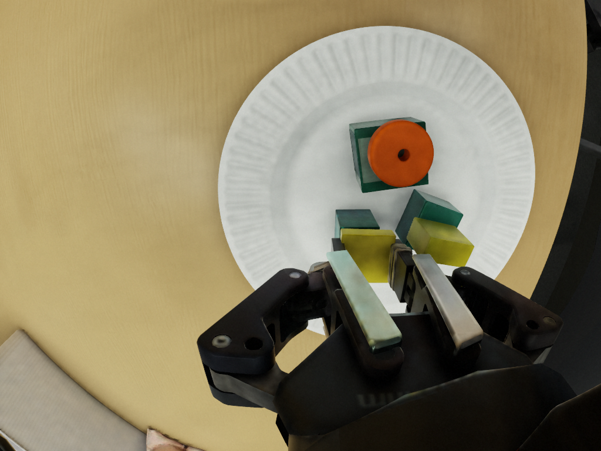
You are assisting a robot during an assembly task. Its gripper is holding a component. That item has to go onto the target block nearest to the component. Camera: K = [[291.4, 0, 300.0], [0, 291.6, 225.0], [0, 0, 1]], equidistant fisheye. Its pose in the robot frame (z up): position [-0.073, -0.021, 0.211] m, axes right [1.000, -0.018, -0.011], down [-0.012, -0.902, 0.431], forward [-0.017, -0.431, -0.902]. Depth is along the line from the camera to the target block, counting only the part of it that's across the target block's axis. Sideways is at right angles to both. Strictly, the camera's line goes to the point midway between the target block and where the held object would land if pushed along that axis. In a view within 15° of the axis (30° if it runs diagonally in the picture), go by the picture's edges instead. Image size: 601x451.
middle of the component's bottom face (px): (364, 252)
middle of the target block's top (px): (358, 253)
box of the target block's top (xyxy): [337, 227, 380, 277]
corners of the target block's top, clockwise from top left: (339, 227), (380, 227), (374, 276), (337, 277)
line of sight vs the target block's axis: 33°
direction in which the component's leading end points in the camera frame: [0.04, -0.36, 0.93]
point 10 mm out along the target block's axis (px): (361, 262)
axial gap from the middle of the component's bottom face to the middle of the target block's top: 2.8 mm

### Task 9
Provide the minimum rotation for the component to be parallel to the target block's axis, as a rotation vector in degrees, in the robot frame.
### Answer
[5, 2, 0]

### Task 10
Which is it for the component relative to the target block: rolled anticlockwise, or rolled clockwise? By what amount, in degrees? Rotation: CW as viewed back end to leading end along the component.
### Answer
clockwise, 2°

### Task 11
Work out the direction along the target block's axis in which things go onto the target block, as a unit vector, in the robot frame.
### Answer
[0.00, 0.00, -1.00]

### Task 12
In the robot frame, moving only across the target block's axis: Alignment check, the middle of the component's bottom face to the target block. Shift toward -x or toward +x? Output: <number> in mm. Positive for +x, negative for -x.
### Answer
-3.1

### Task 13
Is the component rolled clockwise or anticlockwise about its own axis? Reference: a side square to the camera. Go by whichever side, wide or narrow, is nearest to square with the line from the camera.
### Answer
clockwise

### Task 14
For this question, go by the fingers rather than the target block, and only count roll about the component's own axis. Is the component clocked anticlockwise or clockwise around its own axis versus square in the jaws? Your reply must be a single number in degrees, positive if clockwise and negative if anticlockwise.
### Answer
1
